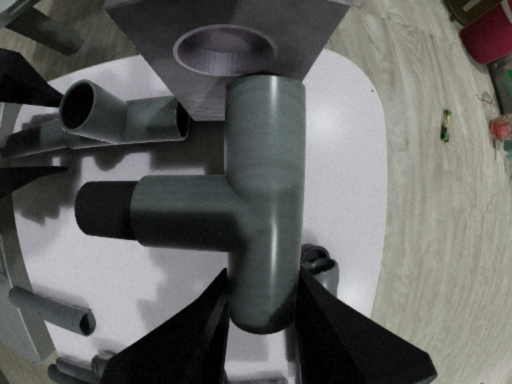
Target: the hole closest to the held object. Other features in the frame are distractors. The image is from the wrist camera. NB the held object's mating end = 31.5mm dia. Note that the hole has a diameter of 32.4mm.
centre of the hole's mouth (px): [225, 54]
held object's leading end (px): [265, 87]
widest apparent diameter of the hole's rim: 96 px
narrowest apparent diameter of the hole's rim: 47 px
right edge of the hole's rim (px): [273, 55]
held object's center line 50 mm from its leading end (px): [264, 211]
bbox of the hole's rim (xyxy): [177, 27, 273, 74]
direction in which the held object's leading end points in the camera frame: [0.01, -0.99, -0.17]
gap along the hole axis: 0.0055 m
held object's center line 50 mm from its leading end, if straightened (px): [264, 214]
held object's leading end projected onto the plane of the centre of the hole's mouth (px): [265, 75]
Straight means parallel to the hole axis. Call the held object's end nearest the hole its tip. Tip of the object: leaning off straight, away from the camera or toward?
Toward
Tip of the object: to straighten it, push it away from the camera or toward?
Away
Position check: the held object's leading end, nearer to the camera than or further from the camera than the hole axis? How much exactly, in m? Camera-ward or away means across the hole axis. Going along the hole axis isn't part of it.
further, 0.0161 m
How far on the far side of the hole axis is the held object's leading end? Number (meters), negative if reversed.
0.0161
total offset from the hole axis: 0.0219 m
